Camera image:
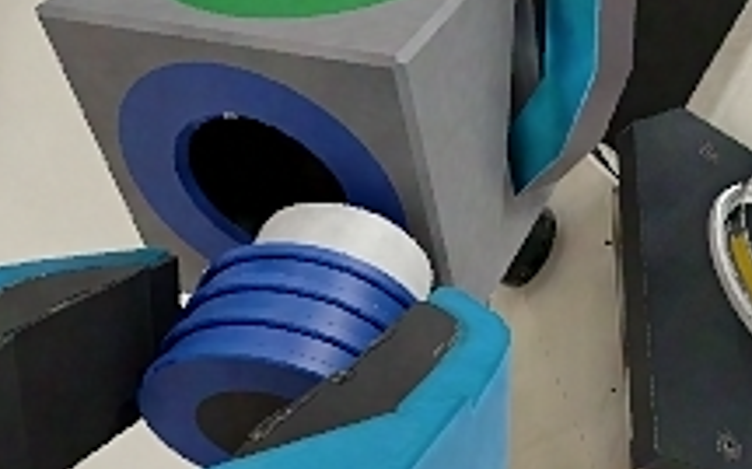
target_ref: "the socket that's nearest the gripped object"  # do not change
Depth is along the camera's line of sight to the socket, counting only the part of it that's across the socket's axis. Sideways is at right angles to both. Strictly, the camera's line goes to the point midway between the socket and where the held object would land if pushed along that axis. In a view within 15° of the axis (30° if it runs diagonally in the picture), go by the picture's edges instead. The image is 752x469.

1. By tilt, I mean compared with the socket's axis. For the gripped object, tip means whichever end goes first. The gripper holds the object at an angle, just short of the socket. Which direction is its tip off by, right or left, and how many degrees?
Left, 10 degrees

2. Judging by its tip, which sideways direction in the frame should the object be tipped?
Right

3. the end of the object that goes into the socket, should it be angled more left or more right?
right

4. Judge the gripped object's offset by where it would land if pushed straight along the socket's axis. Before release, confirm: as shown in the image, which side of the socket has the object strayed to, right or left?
Right
